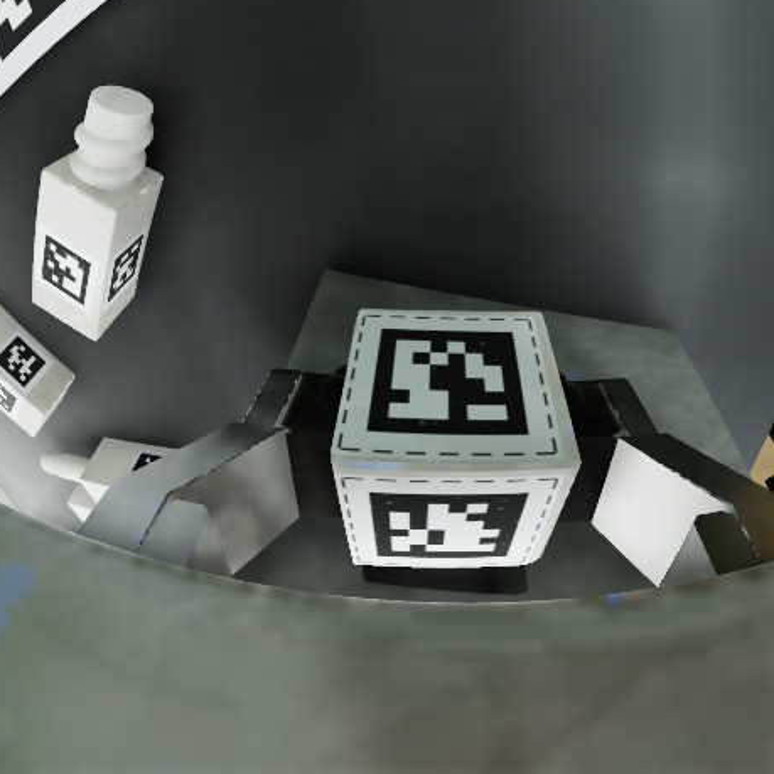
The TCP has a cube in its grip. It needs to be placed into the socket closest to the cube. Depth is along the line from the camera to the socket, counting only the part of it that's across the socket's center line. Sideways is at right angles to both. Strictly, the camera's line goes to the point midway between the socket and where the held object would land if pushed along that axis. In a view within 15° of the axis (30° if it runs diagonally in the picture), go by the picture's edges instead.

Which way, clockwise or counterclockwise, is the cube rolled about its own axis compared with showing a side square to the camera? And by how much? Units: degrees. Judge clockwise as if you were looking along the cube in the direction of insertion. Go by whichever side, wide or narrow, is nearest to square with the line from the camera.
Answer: Counterclockwise, 5°
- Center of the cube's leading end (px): (444, 492)
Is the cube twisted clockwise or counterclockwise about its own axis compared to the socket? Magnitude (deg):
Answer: Counterclockwise, 2°
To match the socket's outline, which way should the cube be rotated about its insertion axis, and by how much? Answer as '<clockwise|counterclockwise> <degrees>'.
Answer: clockwise 2
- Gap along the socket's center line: 15.2 mm
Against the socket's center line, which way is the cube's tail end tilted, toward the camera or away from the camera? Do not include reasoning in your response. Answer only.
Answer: Toward
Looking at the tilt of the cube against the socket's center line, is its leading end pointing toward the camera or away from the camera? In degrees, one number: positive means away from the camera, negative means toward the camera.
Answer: 6
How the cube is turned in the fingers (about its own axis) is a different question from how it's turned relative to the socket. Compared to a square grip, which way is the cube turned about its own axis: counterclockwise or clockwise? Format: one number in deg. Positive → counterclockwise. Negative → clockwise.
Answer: 1
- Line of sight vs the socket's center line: 33°
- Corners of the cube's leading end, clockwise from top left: (366, 424), (519, 426), (539, 565), (350, 565)
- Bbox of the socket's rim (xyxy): [360, 450, 528, 594]
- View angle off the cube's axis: 32°
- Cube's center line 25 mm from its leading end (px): (452, 399)
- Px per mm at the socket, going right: 4.9
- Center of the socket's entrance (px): (447, 521)
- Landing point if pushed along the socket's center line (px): (426, 532)
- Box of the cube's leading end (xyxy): [350, 424, 539, 565]
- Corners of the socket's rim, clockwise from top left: (377, 450), (515, 469), (528, 594), (360, 580)
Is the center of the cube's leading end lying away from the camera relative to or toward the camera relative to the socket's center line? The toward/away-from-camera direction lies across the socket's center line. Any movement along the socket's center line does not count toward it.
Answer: Toward
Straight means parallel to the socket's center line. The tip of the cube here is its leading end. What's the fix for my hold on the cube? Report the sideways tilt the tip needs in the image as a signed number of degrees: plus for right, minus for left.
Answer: -9°
